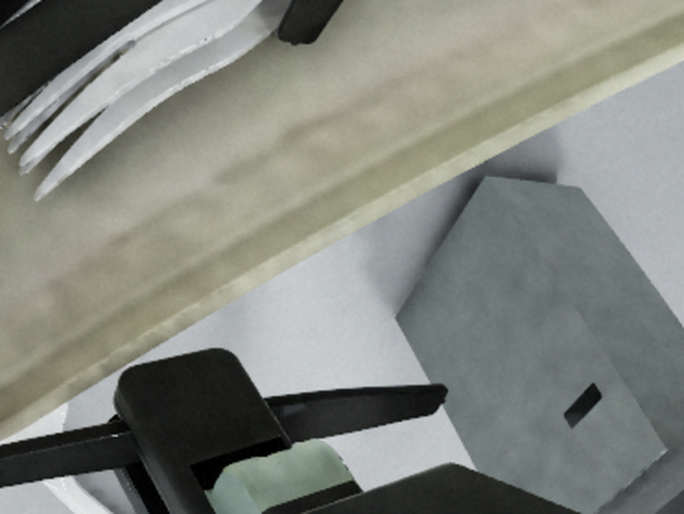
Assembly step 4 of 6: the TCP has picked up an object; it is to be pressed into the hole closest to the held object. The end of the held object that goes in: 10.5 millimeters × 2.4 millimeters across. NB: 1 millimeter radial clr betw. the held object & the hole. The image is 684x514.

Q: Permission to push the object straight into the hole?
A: Not yet. Tilt the object's tail end 2 degrees toward the top of the picture, pivoting on its leading end. Turn it 6 degrees clockwise, as seen from its tail end. Shift the object 5.3 mm toward the bottom of the picture and 5.8 mm nearer to the camera. Then guide it straight in.
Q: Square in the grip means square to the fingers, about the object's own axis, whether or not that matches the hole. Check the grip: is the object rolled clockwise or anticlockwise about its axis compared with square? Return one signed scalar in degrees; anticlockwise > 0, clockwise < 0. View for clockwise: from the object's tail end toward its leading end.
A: 3
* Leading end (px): [443, 398]
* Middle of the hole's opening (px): [582, 406]
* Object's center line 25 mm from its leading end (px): [338, 415]
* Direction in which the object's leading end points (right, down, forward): [0.83, -0.14, 0.54]
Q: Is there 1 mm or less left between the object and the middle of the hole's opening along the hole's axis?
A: No
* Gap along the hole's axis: 35.0 mm
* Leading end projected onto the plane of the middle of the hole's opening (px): [561, 385]
